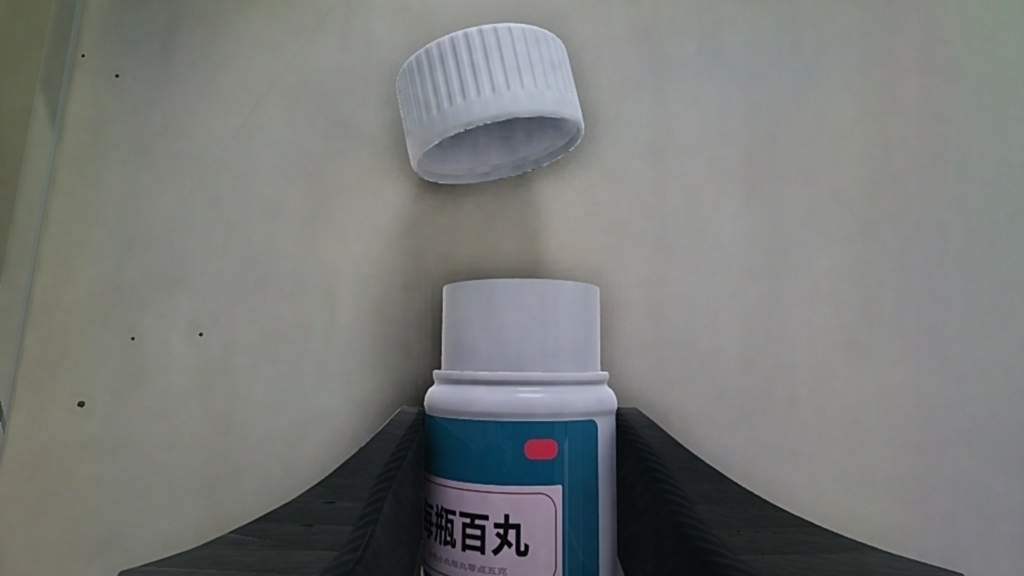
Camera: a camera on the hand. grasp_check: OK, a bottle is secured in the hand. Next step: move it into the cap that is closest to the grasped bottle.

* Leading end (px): (521, 289)
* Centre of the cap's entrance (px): (499, 153)
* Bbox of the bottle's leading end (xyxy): [443, 278, 599, 297]
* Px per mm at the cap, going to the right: 5.0
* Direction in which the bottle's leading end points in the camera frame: [0.01, -0.99, 0.13]
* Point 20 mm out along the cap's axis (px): (520, 248)
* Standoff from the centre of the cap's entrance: 28.0 mm
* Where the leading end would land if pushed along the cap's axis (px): (491, 154)
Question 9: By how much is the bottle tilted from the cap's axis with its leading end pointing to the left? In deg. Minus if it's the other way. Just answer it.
-13
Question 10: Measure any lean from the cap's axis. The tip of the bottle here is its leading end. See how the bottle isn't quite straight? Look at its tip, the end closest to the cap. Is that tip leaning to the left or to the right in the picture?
Right
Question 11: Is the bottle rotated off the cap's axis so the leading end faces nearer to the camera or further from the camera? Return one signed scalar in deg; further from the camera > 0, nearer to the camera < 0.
1
